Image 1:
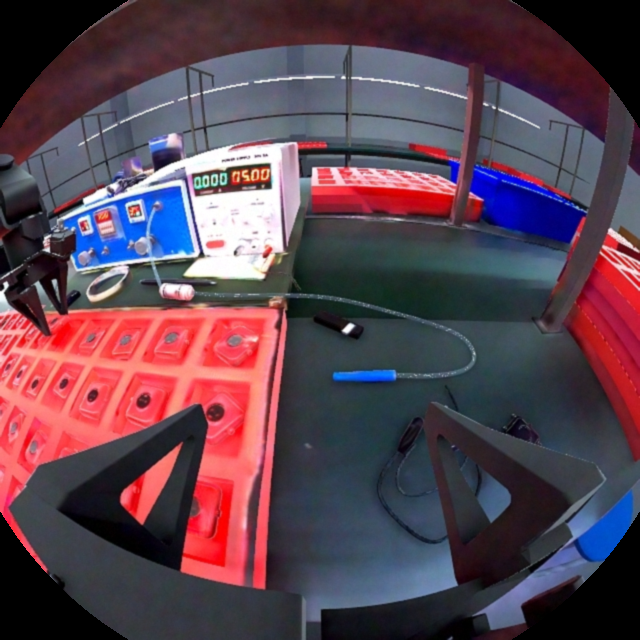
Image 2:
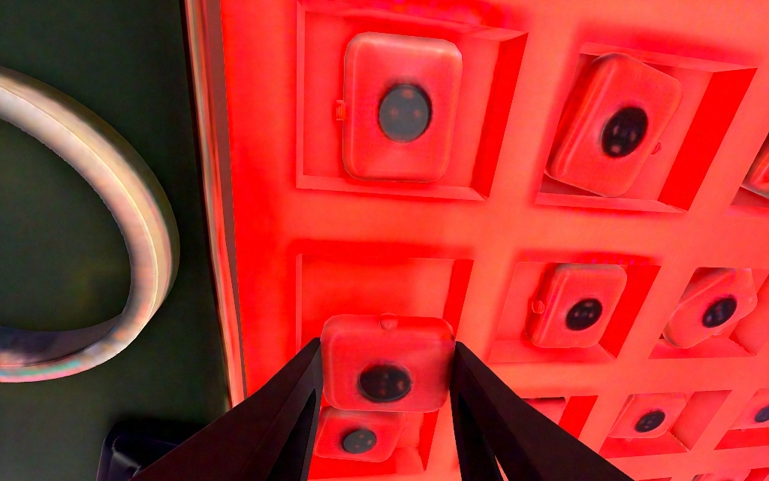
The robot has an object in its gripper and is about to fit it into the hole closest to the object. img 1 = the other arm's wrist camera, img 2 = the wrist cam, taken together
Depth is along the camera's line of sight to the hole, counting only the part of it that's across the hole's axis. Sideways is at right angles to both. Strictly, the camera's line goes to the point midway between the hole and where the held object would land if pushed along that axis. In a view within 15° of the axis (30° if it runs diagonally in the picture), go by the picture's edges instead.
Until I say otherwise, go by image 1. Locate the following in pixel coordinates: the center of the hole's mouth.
x=64, y=335
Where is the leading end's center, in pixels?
x=57, y=327
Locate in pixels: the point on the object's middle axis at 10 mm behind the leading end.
x=53, y=321
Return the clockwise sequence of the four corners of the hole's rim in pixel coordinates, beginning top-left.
x=67, y=320, x=83, y=320, x=61, y=352, x=46, y=350
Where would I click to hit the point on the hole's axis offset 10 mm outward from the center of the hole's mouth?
x=60, y=330
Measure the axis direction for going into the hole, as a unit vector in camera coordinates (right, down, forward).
[0.01, 0.74, 0.67]
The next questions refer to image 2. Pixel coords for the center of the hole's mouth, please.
x=381, y=314
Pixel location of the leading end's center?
x=386, y=356
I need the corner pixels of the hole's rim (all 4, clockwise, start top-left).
x=295, y=252, x=474, y=259, x=449, y=363, x=295, y=366
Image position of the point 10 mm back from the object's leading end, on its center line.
x=386, y=379
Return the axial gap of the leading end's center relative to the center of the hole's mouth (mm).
15 mm
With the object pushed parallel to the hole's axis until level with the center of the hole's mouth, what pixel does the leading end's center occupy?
x=380, y=326
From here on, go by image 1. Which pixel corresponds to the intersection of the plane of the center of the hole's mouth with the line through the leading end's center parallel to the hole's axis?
x=62, y=335
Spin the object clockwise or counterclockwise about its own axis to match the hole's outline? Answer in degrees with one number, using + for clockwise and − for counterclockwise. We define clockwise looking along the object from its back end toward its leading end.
+5
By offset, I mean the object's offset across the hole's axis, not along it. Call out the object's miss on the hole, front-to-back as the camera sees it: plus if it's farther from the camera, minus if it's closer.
+5 mm
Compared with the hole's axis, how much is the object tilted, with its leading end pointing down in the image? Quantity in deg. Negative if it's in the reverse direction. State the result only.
+8
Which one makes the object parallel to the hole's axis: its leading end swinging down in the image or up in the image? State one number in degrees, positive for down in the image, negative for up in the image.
-8
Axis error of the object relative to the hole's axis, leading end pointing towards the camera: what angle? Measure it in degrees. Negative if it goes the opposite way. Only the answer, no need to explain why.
+4
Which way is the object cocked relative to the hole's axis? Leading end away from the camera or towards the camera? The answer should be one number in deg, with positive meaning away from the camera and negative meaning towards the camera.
-4
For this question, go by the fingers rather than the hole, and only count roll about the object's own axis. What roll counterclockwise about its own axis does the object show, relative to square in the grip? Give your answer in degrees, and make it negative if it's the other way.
0
